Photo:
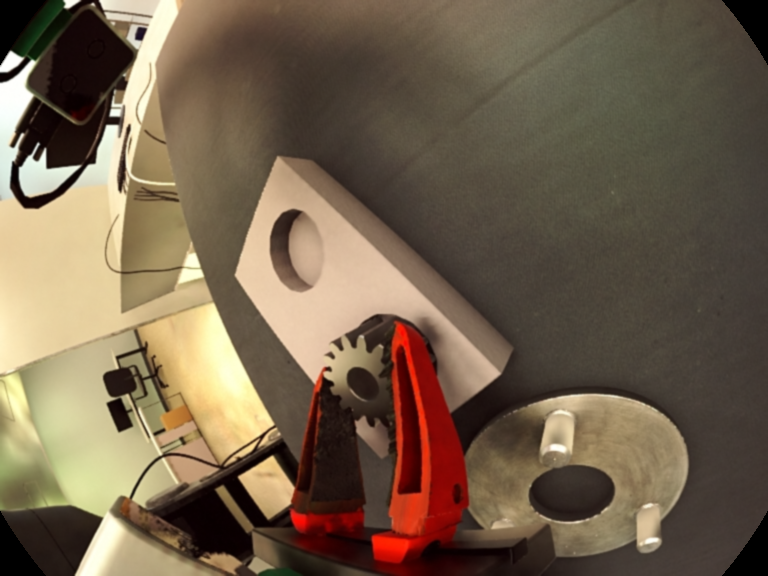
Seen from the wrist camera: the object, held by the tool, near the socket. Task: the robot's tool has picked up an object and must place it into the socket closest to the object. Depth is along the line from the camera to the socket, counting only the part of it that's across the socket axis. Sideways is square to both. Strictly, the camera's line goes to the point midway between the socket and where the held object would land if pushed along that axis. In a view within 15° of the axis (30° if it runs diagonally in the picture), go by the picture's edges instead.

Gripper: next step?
Move the object 2.2 mm away from the camera. Then push it straight in.
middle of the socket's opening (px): [392, 361]
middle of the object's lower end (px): [393, 359]
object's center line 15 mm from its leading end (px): [376, 373]
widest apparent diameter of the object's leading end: 91 px
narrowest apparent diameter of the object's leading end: 71 px
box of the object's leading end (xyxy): [356, 316, 436, 399]
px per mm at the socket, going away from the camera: 1.6
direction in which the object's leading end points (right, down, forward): [0.52, -0.22, 0.83]

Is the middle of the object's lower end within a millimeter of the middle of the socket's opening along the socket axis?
yes
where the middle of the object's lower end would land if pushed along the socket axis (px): [394, 358]
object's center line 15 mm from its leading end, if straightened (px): [375, 373]
